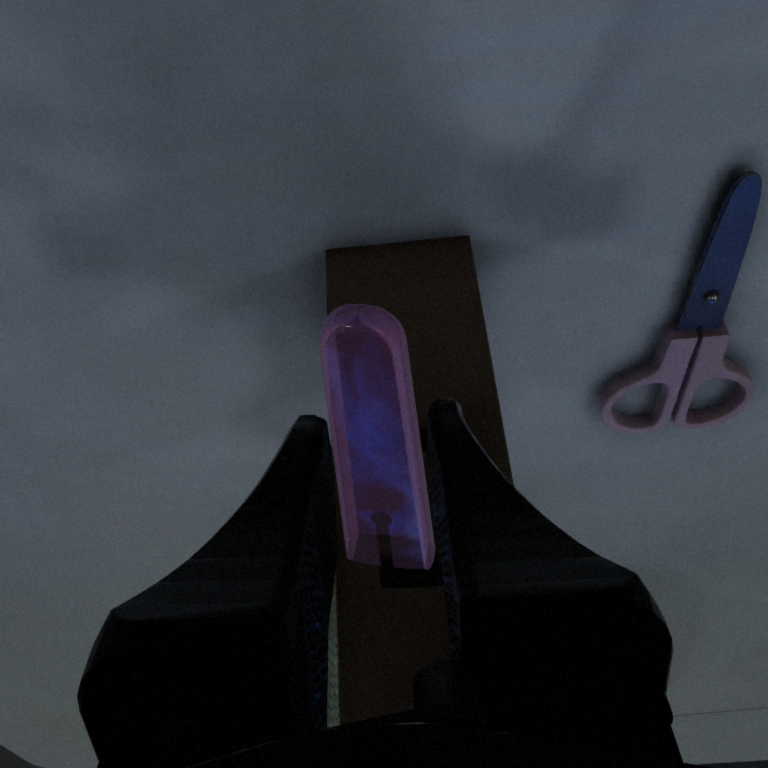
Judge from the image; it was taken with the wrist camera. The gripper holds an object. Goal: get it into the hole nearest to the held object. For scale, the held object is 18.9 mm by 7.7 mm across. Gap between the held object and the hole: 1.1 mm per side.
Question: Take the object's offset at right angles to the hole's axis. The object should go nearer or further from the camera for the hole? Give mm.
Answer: Nearer, 3.1 mm.

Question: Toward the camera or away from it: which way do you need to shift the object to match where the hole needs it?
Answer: Toward

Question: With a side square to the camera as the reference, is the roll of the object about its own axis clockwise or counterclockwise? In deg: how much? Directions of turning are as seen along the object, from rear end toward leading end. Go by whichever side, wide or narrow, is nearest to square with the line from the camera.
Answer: Clockwise, 17.1 degrees

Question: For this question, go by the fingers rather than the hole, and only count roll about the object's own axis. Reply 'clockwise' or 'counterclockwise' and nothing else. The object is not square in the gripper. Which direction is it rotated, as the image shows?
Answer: clockwise

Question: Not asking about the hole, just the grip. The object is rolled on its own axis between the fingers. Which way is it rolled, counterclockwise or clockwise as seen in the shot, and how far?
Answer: Clockwise, 13.2°

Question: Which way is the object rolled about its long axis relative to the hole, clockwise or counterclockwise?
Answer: Clockwise

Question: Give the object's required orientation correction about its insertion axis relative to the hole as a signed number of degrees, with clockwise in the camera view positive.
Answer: -14.1°

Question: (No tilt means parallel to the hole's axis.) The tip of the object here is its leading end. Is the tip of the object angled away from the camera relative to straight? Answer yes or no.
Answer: no

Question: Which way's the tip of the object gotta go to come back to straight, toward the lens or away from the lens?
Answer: Away
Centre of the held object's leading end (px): [390, 551]
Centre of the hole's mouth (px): [426, 565]
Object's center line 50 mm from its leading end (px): [370, 392]
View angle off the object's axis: 33.1 degrees
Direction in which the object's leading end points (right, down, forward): [0.08, 0.69, 0.72]
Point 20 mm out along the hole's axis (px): [423, 520]
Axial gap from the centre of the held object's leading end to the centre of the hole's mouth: 2.5 mm
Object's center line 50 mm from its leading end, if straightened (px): [370, 416]
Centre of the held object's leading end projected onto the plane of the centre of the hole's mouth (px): [391, 556]
